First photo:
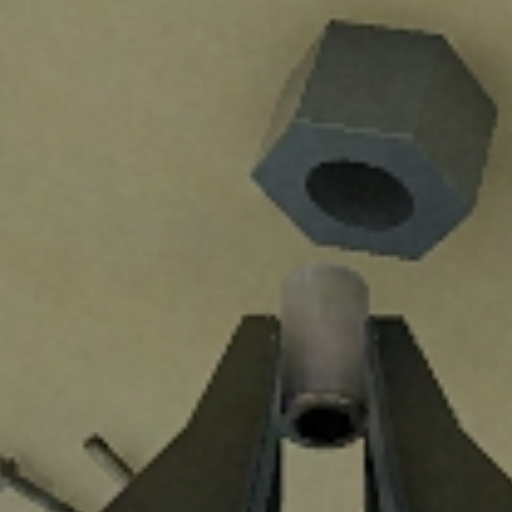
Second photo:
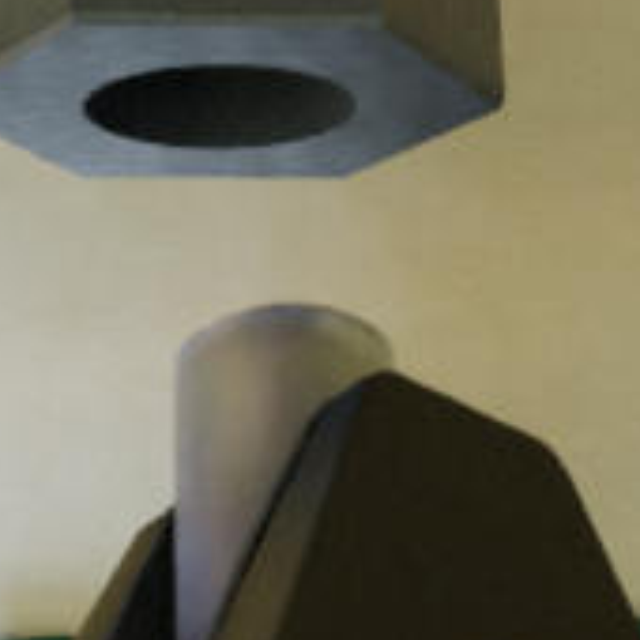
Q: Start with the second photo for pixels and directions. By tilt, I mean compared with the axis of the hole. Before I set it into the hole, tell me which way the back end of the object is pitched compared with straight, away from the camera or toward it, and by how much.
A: Toward the camera by 17.3°
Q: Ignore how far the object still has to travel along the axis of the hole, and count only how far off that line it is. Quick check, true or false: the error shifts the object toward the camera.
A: False
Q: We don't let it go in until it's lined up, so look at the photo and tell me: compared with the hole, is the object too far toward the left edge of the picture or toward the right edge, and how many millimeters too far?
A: Toward the right edge, 3 mm
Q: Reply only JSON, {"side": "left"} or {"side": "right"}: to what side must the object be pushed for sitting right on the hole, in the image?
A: {"side": "left"}
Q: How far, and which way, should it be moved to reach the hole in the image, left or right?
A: 3 mm left
